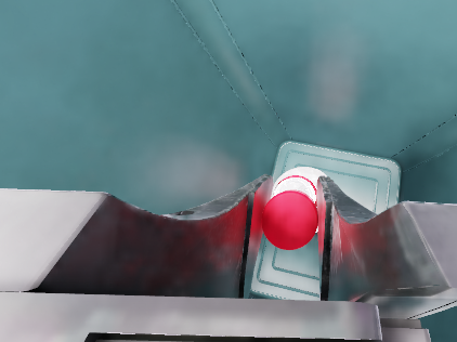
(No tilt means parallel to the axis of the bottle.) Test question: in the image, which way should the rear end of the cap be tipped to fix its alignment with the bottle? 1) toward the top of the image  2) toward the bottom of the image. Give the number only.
1
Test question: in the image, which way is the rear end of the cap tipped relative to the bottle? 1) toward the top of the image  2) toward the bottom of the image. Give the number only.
2
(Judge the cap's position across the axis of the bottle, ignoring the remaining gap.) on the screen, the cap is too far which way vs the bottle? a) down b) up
a
